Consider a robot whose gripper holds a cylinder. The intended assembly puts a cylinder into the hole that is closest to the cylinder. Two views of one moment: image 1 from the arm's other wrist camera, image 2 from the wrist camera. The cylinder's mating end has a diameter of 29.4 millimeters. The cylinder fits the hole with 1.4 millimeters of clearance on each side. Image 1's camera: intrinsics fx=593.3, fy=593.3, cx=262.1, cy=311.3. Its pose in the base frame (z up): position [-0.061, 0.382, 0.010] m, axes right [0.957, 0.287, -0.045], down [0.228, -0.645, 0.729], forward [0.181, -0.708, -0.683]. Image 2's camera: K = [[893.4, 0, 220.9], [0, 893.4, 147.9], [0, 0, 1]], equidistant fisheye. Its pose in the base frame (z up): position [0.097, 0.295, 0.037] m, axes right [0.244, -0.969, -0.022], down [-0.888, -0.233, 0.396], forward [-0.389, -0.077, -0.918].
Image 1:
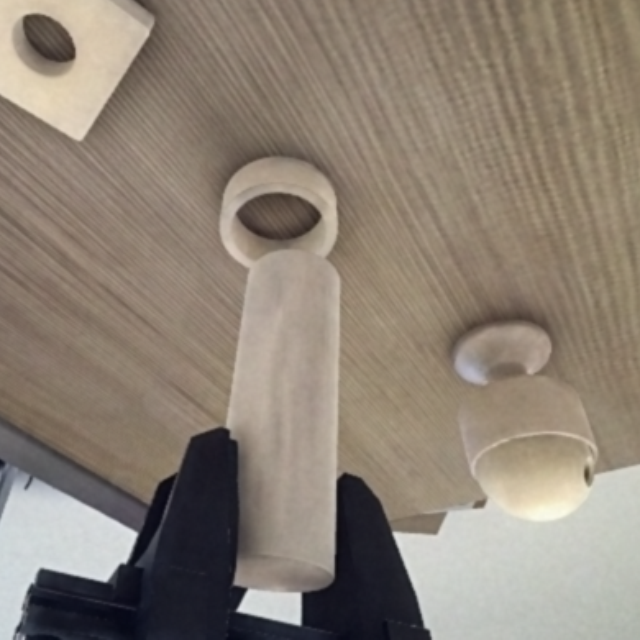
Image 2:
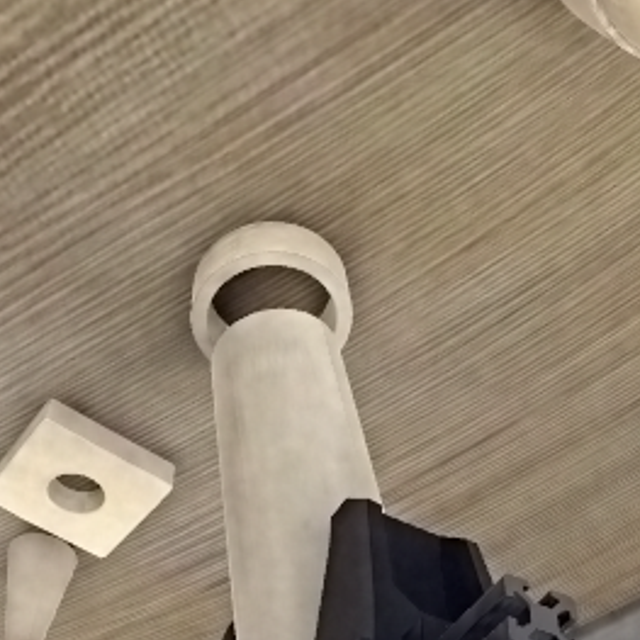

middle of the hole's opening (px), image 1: (278, 232)
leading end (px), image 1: (293, 279)
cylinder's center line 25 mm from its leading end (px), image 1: (288, 343)
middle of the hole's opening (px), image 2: (271, 321)
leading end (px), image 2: (275, 358)
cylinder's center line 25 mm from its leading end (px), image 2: (289, 434)
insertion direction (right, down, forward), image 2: [0.02, -0.40, 0.92]
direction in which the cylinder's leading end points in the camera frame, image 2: [-0.07, -0.44, 0.90]
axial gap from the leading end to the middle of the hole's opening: 23.2 mm
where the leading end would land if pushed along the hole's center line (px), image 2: (272, 302)
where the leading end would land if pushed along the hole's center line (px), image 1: (294, 233)
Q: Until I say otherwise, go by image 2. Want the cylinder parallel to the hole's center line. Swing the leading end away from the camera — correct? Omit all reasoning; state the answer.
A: yes
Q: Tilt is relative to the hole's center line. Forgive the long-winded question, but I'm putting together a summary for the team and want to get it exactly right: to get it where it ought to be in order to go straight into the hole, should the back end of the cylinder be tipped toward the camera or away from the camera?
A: Toward
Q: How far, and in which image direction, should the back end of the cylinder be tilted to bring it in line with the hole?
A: 4.9° to the left
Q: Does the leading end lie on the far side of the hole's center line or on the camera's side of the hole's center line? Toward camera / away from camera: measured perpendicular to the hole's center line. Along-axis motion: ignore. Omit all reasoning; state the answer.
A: camera's side
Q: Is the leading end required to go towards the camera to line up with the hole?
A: no
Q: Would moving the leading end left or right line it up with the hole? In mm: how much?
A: 0.4 mm left
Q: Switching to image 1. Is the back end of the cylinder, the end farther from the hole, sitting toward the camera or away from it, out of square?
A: Away from it
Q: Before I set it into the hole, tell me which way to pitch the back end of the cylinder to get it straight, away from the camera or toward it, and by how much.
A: Toward the camera by 5.0°
